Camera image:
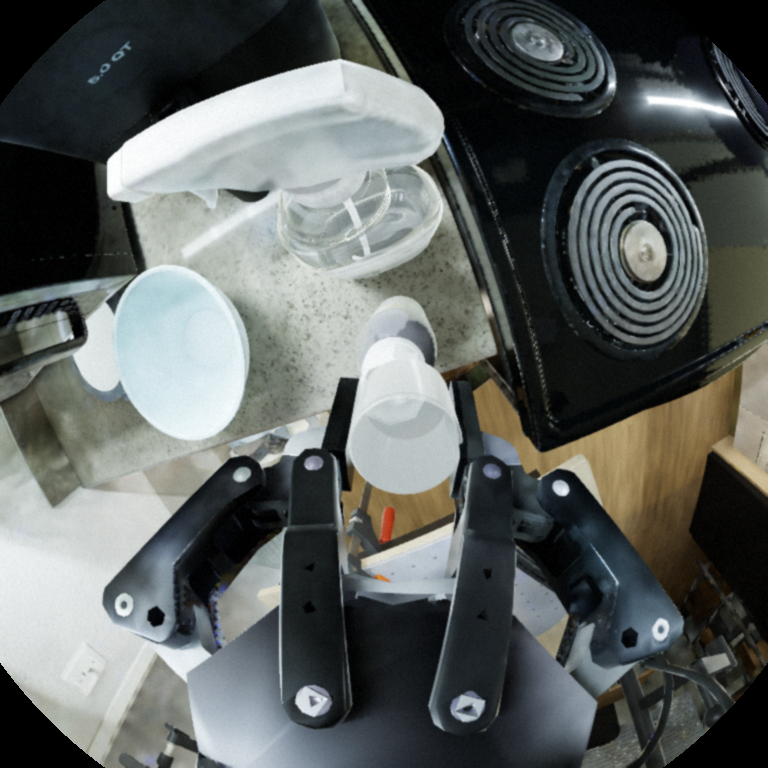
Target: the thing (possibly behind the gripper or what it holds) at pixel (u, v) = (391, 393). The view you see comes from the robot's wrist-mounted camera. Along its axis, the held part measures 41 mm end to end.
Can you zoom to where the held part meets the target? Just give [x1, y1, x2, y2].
[320, 320, 490, 490]
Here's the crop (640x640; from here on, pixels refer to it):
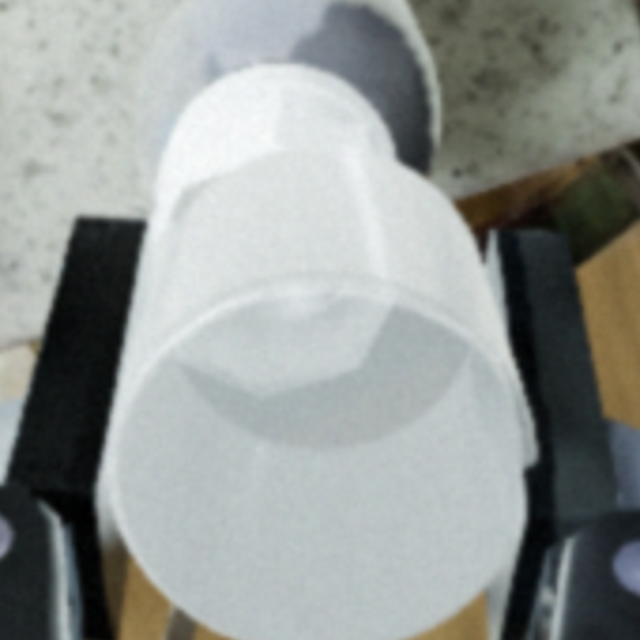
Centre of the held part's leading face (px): (321, 308)
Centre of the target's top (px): (268, 276)
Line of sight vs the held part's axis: 19 deg
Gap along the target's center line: 4.4 mm
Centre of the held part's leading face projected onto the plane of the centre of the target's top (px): (321, 293)
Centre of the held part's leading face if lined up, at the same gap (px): (266, 291)
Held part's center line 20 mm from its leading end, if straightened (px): (319, 391)
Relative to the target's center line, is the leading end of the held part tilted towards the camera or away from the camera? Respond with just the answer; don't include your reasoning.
Away
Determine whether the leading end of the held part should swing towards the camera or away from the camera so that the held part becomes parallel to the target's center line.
Towards
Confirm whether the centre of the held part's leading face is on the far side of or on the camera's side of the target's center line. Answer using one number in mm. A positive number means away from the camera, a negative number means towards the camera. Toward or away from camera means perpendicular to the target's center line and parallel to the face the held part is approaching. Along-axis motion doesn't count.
1.5
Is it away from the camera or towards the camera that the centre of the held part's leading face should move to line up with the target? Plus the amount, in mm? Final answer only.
1.5 mm towards
